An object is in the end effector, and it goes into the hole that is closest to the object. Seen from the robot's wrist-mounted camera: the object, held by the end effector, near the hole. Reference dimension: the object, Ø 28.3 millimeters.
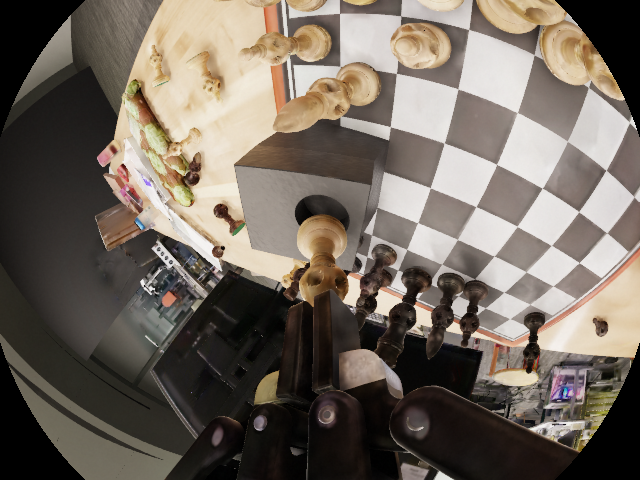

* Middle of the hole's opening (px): [321, 218]
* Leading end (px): [321, 235]
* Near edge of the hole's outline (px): [329, 196]
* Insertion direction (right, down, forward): [0.24, -0.68, 0.69]
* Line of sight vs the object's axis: 30.2 degrees
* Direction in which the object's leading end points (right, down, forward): [0.00, -0.52, 0.86]
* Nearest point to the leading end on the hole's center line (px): [317, 228]

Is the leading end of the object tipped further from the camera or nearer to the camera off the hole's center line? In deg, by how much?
16.8 degrees further

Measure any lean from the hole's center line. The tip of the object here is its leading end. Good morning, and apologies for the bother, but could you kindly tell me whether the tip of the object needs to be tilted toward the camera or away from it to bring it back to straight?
Toward

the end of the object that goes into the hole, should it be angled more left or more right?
right

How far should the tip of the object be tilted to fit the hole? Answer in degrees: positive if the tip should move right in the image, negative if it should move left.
+9.4°

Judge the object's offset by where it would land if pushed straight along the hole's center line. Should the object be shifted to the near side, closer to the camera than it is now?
Yes
